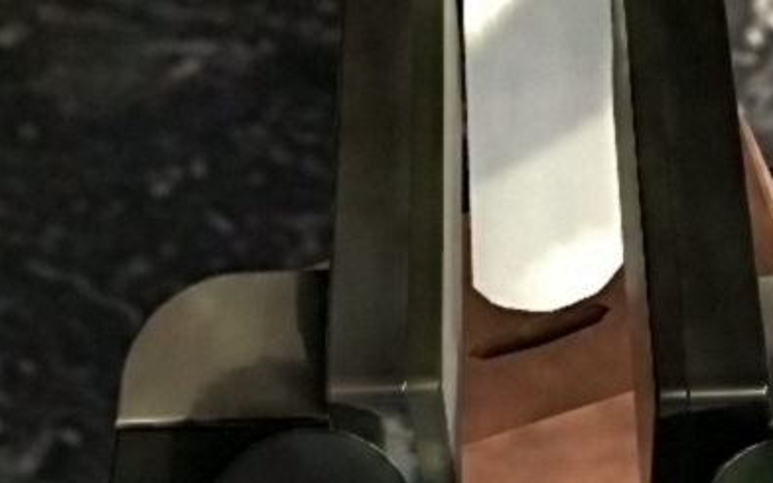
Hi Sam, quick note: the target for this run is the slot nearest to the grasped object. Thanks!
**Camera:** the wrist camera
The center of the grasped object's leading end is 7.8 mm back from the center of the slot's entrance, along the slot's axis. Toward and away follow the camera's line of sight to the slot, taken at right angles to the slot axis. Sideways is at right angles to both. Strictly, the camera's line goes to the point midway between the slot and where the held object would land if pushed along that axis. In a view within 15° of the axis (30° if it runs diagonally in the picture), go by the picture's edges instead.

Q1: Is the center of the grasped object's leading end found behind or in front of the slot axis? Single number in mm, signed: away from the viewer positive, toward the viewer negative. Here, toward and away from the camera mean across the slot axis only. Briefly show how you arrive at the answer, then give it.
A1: Leading end at [551, 302], slot at [539, 333]
Gap along the axis ≈ 7.8 mm
Pushed straight in, it lands at [579, 346]
Its miss has a component of 32.5 px toward the viewer
Scale that way ≈ 9.21 px/mm
Offset = 32.5 / 9.21 = 3.5 mm
=> -3.5
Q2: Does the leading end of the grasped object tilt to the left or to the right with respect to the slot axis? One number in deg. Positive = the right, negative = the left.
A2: -12
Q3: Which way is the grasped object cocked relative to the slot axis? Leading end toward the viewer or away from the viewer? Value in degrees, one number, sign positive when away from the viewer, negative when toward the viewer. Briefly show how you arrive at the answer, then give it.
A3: Leading end at [551, 302]
30 mm back along its center line: [535, 122]
If it were straight, that would be at [429, 107]
The difference has a component of 58.4 px toward the viewer
At about 9.75 px/mm, that's 58.4 / 9.75 = 6.0 mm
Its rear end leans asin(6.0 / 30) = 12° that way, so its leading end points away from the viewer
=> 12
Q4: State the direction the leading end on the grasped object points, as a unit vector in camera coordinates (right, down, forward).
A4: [0.13, 0.61, 0.78]
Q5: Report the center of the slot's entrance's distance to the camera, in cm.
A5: 19.3 cm
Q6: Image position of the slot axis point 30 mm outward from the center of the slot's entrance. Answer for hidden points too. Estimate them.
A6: [421, 151]
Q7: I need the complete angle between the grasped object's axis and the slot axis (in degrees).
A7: 17
